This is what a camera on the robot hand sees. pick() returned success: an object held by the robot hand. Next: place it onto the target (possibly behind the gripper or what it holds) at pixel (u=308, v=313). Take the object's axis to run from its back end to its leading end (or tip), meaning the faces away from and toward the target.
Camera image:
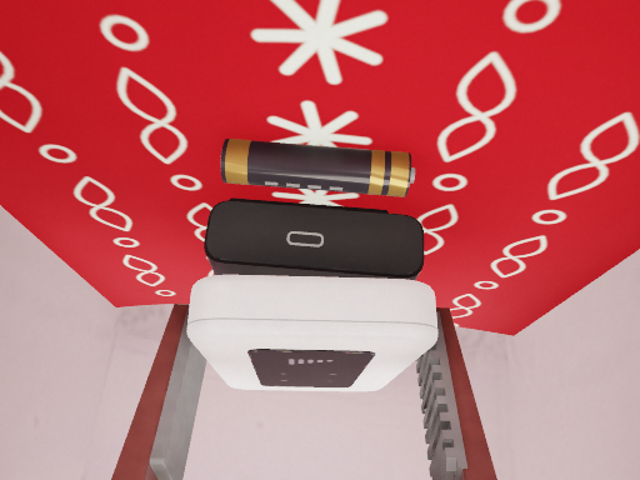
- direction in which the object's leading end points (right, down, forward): [0.01, -0.92, 0.39]
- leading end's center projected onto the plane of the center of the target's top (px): (310, 310)
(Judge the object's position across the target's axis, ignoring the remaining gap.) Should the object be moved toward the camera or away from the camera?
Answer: away from the camera
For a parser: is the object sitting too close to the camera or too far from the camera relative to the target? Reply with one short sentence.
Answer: It is too close to the camera.
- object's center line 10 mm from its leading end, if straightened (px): (306, 357)
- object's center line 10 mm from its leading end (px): (308, 358)
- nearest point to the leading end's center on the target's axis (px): (307, 327)
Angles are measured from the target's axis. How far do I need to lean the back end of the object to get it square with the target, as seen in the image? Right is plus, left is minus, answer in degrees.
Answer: -4°
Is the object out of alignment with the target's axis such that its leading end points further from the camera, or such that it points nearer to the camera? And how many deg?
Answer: 1° nearer
